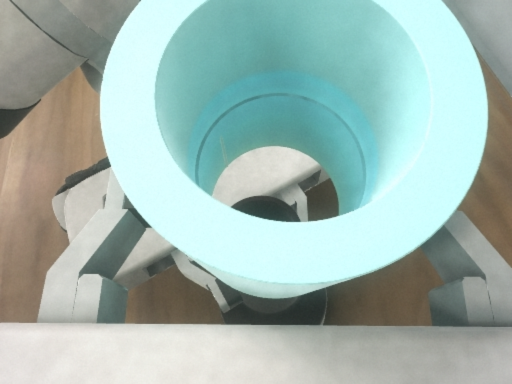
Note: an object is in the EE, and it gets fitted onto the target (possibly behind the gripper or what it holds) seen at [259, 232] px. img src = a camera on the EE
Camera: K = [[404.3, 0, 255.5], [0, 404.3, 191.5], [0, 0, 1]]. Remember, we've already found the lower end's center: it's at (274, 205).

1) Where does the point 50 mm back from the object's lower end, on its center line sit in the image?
(282, 153)
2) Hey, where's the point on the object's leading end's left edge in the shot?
(185, 218)
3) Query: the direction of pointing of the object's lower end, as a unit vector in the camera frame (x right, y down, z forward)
[0.01, 0.28, 0.96]
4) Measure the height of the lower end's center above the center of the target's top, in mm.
61.4 mm
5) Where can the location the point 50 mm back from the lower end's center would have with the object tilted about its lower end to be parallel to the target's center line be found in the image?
(264, 106)
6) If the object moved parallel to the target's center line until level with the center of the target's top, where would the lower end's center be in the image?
(281, 268)
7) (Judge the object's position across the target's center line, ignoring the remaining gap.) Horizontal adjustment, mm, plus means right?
-8.2 mm
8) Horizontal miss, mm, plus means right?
8.2 mm
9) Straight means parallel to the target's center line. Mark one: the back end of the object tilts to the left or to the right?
right
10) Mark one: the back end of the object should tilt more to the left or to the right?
left
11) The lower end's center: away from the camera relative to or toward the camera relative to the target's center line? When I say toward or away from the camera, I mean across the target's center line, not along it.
toward
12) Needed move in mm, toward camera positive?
-21.3 mm
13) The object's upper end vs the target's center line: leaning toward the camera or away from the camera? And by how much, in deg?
toward, 16°
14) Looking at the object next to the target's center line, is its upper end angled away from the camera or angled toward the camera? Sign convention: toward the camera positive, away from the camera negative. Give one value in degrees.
16
